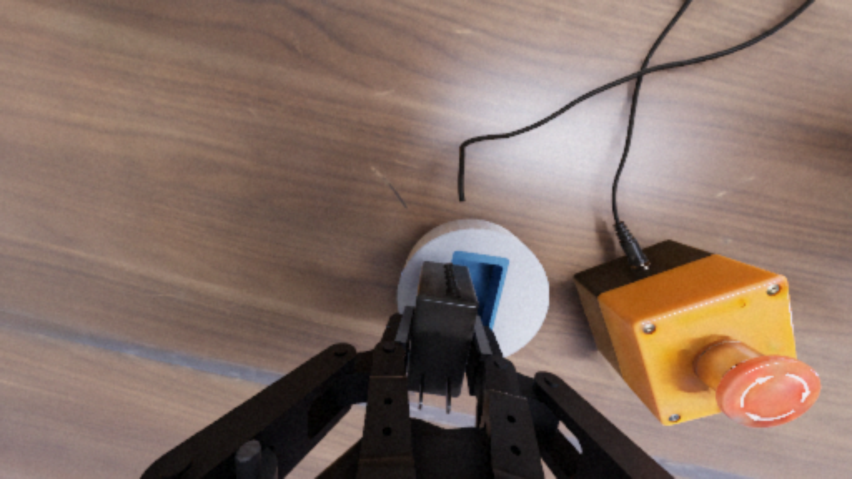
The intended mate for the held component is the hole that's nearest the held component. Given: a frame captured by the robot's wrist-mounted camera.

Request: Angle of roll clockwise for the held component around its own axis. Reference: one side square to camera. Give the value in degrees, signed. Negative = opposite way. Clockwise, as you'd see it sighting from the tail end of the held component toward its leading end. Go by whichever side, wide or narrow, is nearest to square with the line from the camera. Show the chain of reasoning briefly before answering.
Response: Across its leading end, its midline runs from (418, 299) to (461, 304)
Square to the camera, that would run from (417, 301) to (461, 302)
So it's rolled about 8° clockwise
Final answer: 8

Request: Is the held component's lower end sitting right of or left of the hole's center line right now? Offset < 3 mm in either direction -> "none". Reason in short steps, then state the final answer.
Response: Leading end at (439, 301), hole at (471, 302)
Gap along the axis ≈ 4.5 mm
Pushed straight in, it lands at (439, 298)
Its miss has a component of 31.4 px left
Scale that way ≈ 1.49 px/mm
Offset = 31.4 / 1.49 = 21.1 mm
Final answer: Left

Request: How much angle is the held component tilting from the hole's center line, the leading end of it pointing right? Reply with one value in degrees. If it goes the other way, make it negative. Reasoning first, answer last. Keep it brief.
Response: Leading end at (439, 301)
50 mm back along its center line: (439, 358)
If it were straight, that would be at (438, 357)
The difference has a component of 0.8 px right
At about 2.14 px/mm, that's 0.8 / 2.14 = 0.4 mm
Its tail end leans asin(0.4 / 50) = 0° that way
Final answer: 0

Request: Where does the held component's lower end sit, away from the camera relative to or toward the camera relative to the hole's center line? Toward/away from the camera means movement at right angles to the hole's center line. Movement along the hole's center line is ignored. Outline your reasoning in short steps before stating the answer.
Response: Leading end at (439, 301), hole at (471, 302)
Gap along the axis ≈ 4.5 mm
Pushed straight in, it lands at (439, 298)
Its miss has a component of 6.4 px toward the camera
Scale that way ≈ 1.33 px/mm
Offset = 6.4 / 1.33 = 4.8 mm
Final answer: Toward

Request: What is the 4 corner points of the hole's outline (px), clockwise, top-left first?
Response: (456, 258), (503, 265), (485, 342), (442, 335)

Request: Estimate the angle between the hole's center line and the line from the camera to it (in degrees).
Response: 31 degrees

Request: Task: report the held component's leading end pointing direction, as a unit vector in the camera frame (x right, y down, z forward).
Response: [0.05, -0.29, 0.96]
